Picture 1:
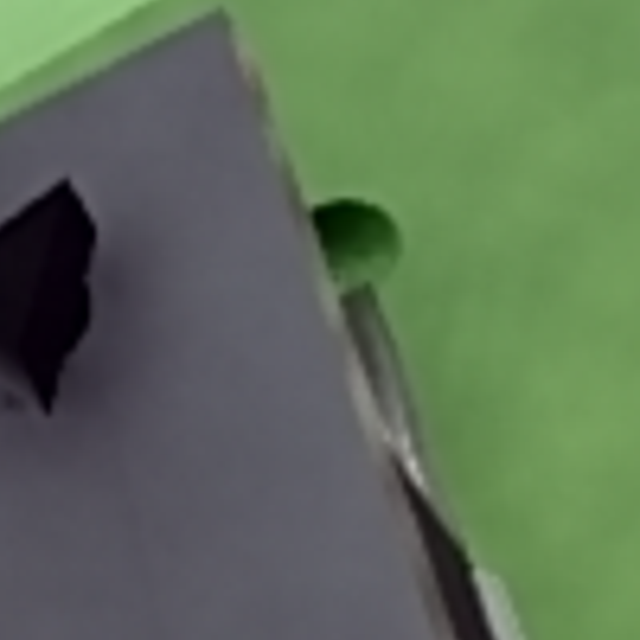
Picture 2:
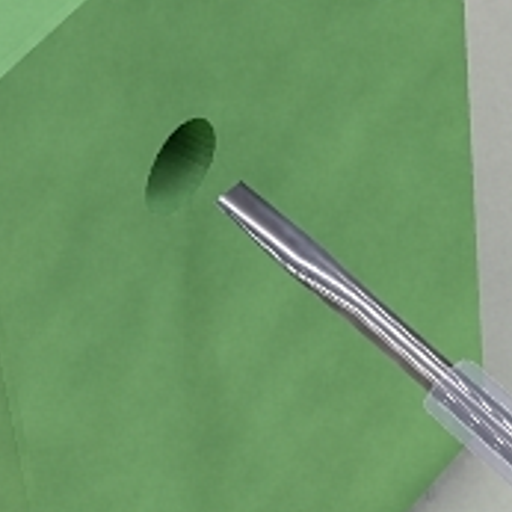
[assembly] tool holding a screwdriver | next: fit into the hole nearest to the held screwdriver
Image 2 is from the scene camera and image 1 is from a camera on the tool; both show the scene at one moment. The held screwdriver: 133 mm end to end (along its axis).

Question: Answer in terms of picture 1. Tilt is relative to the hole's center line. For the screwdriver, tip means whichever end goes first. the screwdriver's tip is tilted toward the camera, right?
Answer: yes

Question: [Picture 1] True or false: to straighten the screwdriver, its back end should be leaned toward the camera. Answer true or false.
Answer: true

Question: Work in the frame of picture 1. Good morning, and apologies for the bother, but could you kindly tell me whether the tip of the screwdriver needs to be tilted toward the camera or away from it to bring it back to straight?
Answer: Away
